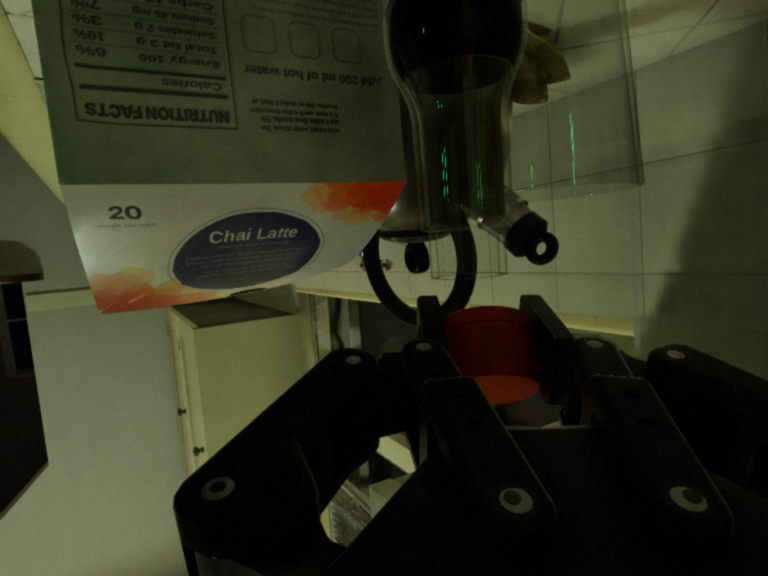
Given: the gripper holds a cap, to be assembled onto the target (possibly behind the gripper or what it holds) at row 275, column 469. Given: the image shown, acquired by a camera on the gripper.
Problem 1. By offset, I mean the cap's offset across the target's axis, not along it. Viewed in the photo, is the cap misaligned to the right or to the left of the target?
Right
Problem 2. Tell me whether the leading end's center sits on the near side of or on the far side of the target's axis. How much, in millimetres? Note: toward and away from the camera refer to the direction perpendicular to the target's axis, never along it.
Can't tell exactly from this view: probably between 8.0 mm to the near side and 12.0 mm to the far side. I'd look again from closer, or from another side.
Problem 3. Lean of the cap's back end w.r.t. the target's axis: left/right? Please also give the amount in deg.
Right, 3°
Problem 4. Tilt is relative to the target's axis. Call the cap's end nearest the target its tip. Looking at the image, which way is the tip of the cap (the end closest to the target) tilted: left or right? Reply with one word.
left
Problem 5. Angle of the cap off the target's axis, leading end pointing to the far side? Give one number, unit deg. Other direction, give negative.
+35
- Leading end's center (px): [482, 326]
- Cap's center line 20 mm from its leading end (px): [489, 383]
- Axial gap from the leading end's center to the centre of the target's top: 17.3 mm
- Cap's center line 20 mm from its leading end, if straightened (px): [486, 384]
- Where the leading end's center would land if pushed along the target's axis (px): [479, 276]
